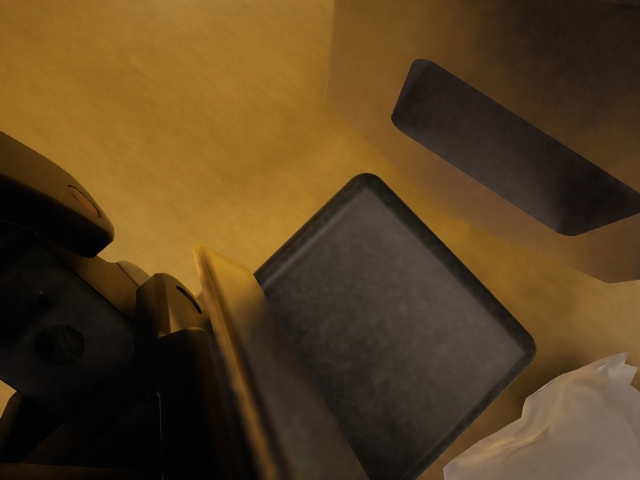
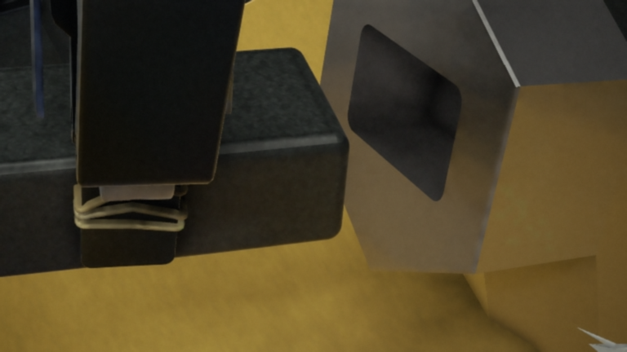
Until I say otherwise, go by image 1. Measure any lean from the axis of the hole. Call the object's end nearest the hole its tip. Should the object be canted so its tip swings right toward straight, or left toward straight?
Left
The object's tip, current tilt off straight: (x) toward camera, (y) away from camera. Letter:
x
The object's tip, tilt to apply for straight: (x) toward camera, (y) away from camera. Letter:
y
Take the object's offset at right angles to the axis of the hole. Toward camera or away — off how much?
6.5 mm away from the camera.
